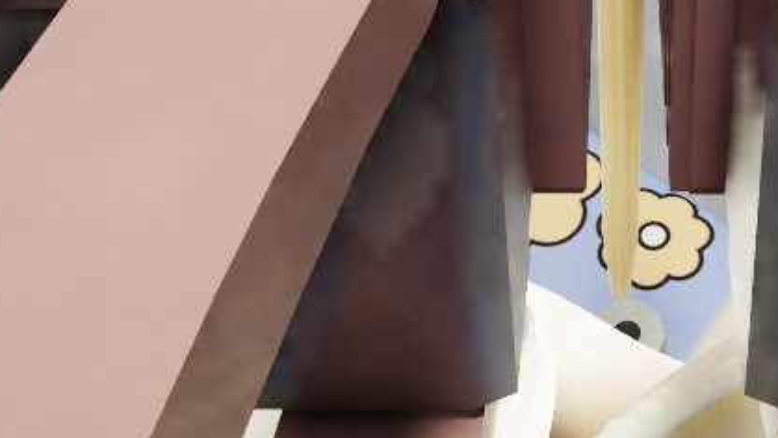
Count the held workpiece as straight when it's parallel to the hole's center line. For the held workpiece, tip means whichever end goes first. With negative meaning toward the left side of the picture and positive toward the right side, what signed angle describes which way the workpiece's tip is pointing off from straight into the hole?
-5°
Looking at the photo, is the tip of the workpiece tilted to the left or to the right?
To the left.
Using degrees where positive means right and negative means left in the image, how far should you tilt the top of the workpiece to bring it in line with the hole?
-5°
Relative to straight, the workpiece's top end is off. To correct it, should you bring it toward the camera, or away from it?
away
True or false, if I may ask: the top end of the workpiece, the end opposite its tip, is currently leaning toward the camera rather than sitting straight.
True
